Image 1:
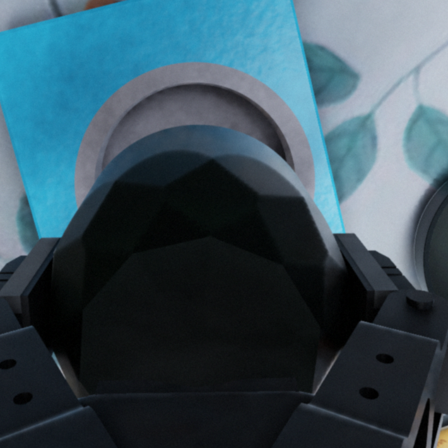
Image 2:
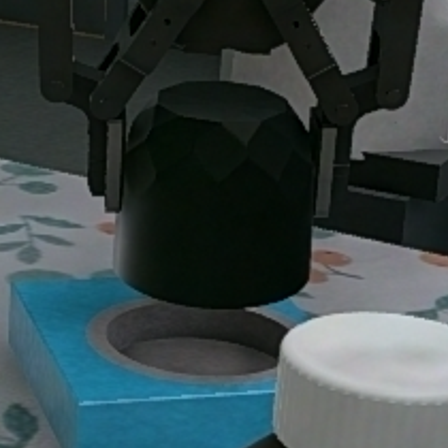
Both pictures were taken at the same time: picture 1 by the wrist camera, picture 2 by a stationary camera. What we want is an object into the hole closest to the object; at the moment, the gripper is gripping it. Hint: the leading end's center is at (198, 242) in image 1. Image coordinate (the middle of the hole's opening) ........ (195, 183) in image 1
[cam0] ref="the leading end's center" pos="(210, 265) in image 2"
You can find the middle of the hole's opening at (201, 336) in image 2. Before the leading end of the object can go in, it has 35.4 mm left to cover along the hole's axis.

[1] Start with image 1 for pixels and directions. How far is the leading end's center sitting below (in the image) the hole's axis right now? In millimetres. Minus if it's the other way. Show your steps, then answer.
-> Leading end at (198, 242), hole at (195, 183)
Gap along the axis ≈ 35.4 mm
Pushed straight in, it lands at (196, 219)
Its miss has a component of 35.6 px toward the bottom of the picture
Scale that way ≈ 2.56 px/mm
Offset = 35.6 / 2.56 = 13.9 mm
=> 13.9
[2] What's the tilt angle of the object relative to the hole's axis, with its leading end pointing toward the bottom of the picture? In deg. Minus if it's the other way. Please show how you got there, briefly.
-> Leading end at (198, 242)
50 mm back along its center line: (198, 314)
If it were straight, that would be at (202, 297)
The difference has a component of 17.9 px toward the bottom of the picture
At about 4.19 px/mm, that's 17.9 / 4.19 = 4.3 mm
Its tail end leans asin(4.3 / 50) = 5° that way, so its leading end points toward the top of the picture
=> -5
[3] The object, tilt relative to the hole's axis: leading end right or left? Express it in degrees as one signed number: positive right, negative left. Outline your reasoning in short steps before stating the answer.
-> Leading end at (198, 242)
50 mm back along its center line: (198, 314)
If it were straight, that would be at (202, 297)
The difference has a component of 3.2 px left
At about 4.32 px/mm, that's 3.2 / 4.32 = 0.7 mm
Its tail end leans asin(0.7 / 50) = 1° that way, so its leading end points right
=> 1
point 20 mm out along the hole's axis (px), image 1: (196, 192)
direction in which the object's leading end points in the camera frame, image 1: [-0.01, -0.18, 0.98]
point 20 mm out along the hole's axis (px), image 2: (204, 290)
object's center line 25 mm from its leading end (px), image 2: (214, 205)
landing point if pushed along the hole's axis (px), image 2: (204, 350)
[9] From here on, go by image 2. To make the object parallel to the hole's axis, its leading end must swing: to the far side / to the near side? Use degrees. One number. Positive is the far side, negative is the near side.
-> -5
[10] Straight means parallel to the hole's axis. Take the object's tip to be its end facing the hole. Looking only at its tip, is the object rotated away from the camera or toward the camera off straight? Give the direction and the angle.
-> Away from the camera, 5°
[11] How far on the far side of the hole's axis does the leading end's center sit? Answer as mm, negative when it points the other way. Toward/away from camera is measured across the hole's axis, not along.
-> -13.8
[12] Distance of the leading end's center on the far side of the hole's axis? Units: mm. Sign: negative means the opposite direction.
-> -13.8
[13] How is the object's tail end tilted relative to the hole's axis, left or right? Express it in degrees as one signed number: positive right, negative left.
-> 0
